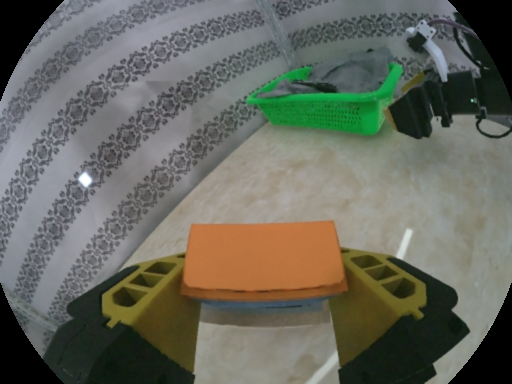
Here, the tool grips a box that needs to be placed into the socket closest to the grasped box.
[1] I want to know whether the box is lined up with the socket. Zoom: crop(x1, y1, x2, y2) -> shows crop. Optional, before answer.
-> crop(150, 174, 360, 384)
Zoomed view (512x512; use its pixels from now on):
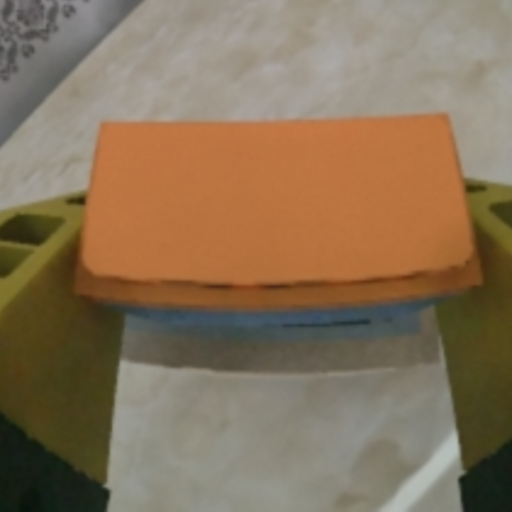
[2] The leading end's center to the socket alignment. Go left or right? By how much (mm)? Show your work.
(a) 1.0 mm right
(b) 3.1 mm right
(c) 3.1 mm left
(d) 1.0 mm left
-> Leading end at [276, 264], socket at [265, 261]
Gap along the axis ≈ 7.9 mm
Pushed straight in, it lands at [276, 269]
Its miss has a component of 11.6 px right
Scale that way ≈ 3.71 px/mm
Offset = 11.6 / 3.71 = 3.1 mm
=> c
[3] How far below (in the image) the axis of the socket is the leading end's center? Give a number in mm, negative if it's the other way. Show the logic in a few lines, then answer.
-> Leading end at [276, 264], socket at [265, 261]
Gap along the axis ≈ 7.9 mm
Pushed straight in, it lands at [276, 269]
Its miss has a component of 8.5 px down in the image
Scale that way ≈ 3.51 px/mm
Offset = 8.5 / 3.51 = 2.4 mm
=> 2.4
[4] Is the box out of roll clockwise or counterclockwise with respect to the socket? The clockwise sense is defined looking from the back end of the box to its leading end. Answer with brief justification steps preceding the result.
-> Across its leading end, its midline runs from [153, 262] to [400, 256]
Matched to the socket, that would run from [153, 258] to [400, 260]
So it's rolled about 2° counterclockwise
=> Counterclockwise
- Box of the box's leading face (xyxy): [149, 200, 406, 321]
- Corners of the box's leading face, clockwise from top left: [158, 206], [392, 200], [406, 315], [149, 321]
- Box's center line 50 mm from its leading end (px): [276, 202]
